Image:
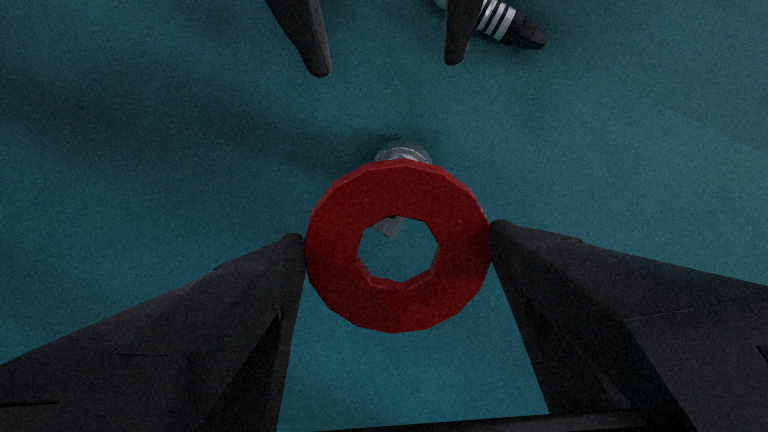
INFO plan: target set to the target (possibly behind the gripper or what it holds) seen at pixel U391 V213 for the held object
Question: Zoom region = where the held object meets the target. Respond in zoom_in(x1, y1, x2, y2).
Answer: zoom_in(240, 150, 510, 420)
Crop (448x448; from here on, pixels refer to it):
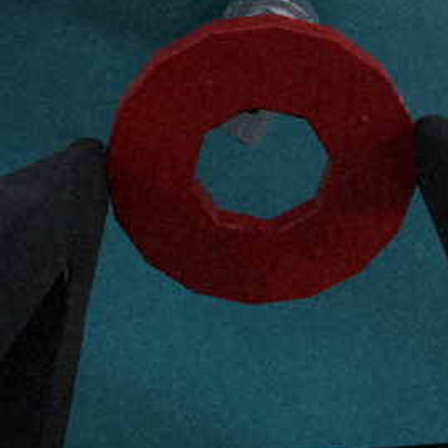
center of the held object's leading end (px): (260, 157)
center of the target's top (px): (252, 105)
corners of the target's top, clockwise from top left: (252, 61), (292, 85), (251, 148), (213, 125)
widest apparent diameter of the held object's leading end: 306 px
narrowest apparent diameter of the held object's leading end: 270 px
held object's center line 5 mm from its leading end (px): (262, 173)
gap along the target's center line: 32.9 mm
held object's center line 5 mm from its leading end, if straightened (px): (258, 169)
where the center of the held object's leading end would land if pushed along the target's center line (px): (273, 91)
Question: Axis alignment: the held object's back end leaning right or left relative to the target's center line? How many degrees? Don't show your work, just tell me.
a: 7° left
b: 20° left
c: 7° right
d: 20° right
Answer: c
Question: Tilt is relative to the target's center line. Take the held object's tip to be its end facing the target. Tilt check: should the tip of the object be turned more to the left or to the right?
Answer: right
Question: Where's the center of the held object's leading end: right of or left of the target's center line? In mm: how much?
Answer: right, 3.0 mm
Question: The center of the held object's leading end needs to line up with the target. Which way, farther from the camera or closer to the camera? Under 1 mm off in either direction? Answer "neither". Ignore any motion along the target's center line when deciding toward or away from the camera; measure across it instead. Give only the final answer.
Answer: farther
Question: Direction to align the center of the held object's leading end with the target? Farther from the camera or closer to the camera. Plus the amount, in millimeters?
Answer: farther, 3.2 mm
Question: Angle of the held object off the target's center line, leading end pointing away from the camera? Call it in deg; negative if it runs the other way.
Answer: -5
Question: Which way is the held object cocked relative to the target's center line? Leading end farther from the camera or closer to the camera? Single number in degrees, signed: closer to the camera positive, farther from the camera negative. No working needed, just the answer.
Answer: 5
